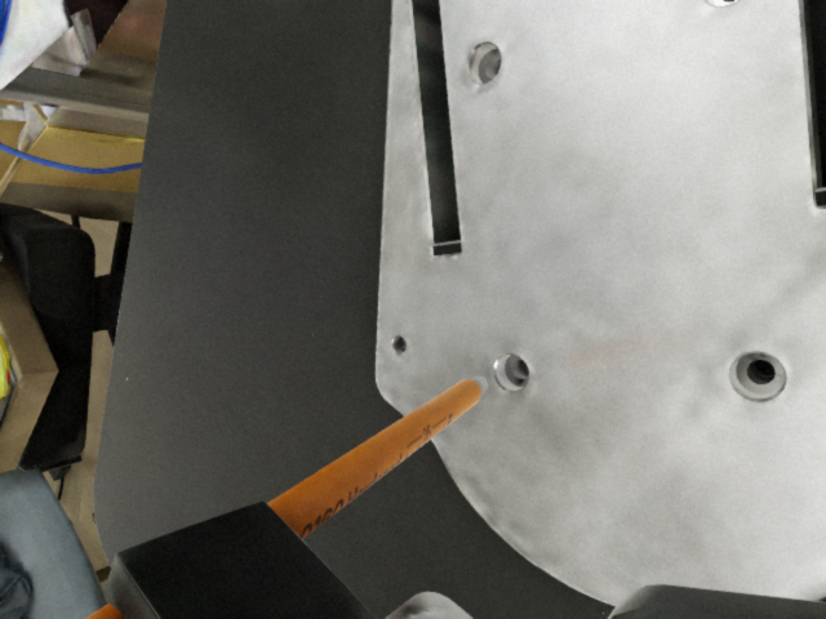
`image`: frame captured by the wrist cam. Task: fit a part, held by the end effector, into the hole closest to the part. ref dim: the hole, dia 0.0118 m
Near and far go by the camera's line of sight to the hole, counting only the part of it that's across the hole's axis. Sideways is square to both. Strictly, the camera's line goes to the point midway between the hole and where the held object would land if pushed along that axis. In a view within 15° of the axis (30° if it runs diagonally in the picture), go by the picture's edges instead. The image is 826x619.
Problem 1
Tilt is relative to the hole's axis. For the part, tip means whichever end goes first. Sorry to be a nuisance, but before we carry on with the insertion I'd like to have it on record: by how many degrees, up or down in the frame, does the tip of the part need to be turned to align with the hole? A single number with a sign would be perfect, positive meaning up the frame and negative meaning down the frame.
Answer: -6°
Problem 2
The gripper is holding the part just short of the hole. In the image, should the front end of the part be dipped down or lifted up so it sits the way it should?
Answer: down
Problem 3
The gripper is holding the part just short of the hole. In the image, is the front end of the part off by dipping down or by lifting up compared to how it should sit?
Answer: up
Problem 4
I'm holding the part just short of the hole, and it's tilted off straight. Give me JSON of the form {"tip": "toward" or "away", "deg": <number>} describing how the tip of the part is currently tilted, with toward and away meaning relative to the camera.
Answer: {"tip": "away", "deg": 11}
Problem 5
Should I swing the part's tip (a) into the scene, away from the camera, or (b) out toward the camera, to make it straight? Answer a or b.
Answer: b
